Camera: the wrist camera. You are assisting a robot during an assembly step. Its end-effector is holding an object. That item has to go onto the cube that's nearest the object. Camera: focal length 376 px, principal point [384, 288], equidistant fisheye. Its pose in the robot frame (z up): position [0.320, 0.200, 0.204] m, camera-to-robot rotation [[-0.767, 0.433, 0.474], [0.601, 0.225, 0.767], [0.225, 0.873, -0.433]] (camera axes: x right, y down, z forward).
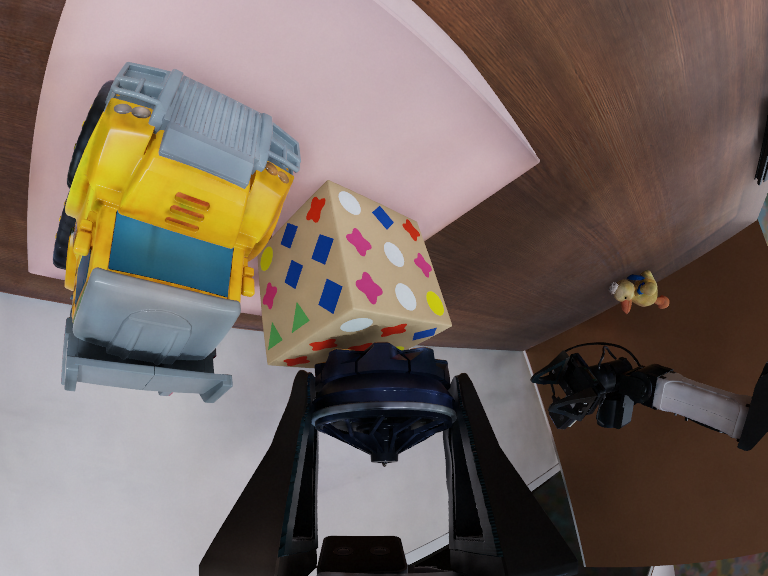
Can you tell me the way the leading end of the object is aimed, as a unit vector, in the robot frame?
[-0.10, 0.20, -0.98]
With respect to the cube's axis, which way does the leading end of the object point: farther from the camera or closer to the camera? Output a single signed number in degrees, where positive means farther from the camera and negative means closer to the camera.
6
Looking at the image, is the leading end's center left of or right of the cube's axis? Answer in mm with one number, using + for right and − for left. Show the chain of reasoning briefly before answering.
Leading end at [381, 364], cube at [360, 348]
Gap along the axis ≈ 10.0 mm
Pushed straight on, it lands at [375, 340]
Its miss has a component of 16.0 px right
Scale that way ≈ 2.55 px/mm
Offset = 16.0 / 2.55 = 6.3 mm
Final answer: 6.3
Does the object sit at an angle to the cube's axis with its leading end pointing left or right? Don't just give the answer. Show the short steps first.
Leading end at [381, 364]
30 mm back along its center line: [382, 443]
If it were straight, that would be at [400, 442]
The difference has a component of 17.0 px left
At about 2.84 px/mm, that's 17.0 / 2.84 = 6.0 mm
Its rear end leans asin(6.0 / 30) = 12° that way, so its leading end points right
Final answer: Right
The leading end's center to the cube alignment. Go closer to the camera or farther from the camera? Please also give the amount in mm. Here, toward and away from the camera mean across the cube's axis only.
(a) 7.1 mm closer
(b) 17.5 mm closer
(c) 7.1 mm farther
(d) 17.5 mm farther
c
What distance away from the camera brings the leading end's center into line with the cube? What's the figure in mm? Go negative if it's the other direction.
7.1
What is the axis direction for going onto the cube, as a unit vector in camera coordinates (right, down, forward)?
[-0.22, -0.87, 0.43]
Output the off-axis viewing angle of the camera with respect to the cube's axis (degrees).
73°
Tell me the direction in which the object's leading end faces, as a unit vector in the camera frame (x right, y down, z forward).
[-0.02, -0.85, 0.52]
